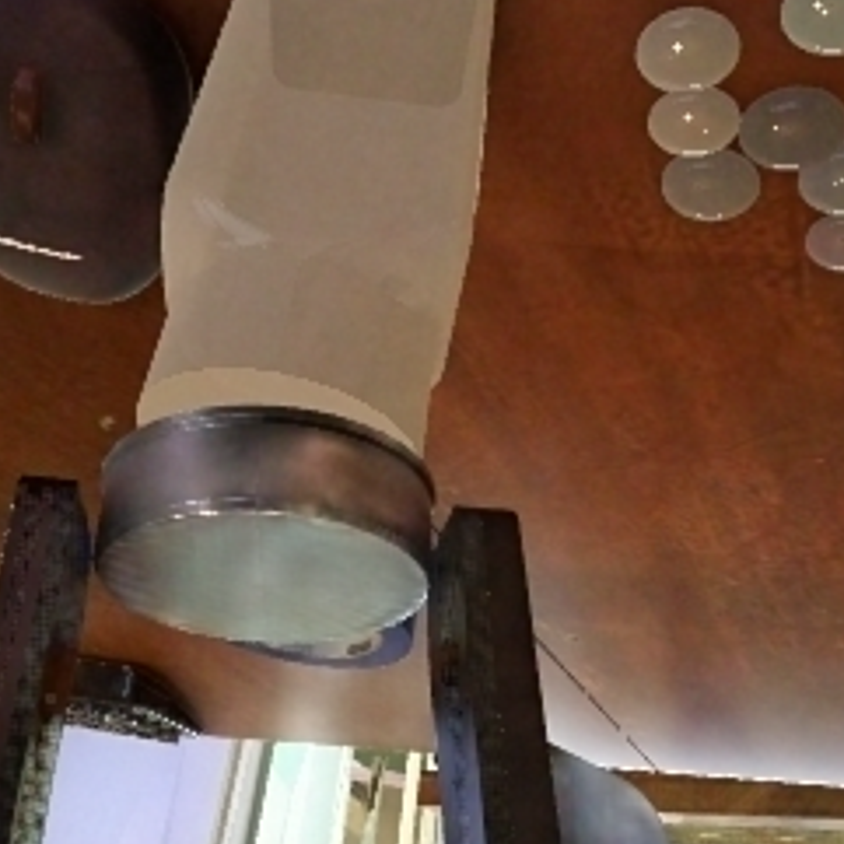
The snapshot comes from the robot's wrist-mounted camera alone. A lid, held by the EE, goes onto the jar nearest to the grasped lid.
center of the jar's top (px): [276, 449]
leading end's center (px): [267, 491]
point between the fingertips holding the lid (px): [267, 507]
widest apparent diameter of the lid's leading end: 334 px
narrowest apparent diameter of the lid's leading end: 156 px
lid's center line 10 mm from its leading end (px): [262, 567]
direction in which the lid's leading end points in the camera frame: [0.05, -0.73, 0.68]
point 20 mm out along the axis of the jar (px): [240, 605]
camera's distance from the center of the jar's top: 13.1 cm
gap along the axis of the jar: 3.7 mm
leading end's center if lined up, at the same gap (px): [269, 476]
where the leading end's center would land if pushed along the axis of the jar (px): [273, 465]
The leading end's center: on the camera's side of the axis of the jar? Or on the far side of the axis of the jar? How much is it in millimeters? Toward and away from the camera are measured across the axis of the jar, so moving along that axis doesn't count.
4.6 mm to the far side
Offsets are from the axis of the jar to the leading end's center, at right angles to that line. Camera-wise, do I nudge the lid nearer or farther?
nearer
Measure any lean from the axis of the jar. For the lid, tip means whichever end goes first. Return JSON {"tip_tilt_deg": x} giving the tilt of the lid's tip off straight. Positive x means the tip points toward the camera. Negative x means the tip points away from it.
{"tip_tilt_deg": -2}
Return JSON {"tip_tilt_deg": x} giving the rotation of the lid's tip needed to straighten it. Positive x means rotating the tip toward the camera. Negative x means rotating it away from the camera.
{"tip_tilt_deg": 2}
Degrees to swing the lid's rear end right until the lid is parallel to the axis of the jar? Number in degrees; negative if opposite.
-8
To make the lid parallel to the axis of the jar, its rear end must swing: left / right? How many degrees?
8° left
